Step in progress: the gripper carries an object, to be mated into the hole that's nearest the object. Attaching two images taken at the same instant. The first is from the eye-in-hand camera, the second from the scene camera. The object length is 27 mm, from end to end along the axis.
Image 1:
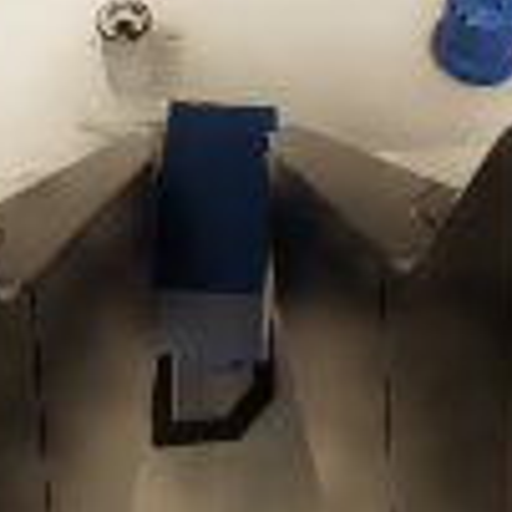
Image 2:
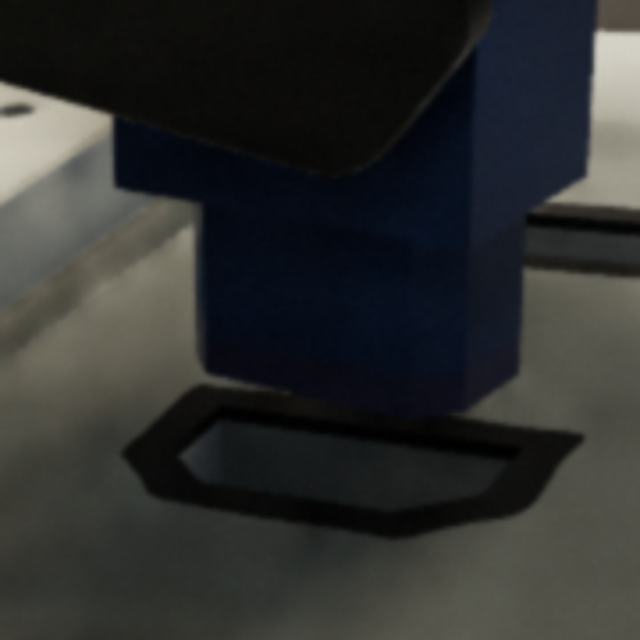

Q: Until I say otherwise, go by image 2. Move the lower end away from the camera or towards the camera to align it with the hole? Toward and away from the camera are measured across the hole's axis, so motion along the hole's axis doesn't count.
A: away

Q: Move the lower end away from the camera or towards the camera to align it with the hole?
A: away

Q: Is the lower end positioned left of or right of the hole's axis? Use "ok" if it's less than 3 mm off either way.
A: ok

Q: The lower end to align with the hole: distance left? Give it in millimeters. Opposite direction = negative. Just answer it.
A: 0.8

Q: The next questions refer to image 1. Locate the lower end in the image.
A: (223, 301)

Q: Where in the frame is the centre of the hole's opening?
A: (211, 337)

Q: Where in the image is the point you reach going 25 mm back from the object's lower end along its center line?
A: (214, 199)

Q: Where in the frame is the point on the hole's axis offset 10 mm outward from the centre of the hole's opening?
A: (207, 304)

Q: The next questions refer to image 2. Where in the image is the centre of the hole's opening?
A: (331, 459)

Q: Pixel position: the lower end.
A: (343, 370)

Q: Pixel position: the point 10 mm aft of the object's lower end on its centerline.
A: (345, 191)

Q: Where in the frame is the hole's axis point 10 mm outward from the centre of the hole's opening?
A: (328, 291)

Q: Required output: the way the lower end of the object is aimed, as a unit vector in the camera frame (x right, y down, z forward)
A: [0.11, 0.87, 0.49]

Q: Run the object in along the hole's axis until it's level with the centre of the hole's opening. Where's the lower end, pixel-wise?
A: (345, 477)

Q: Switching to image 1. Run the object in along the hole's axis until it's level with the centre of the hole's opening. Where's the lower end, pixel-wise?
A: (225, 322)

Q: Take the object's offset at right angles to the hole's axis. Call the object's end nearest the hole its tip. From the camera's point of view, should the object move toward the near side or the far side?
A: Toward the near side.

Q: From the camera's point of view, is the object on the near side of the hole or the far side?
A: The far side.
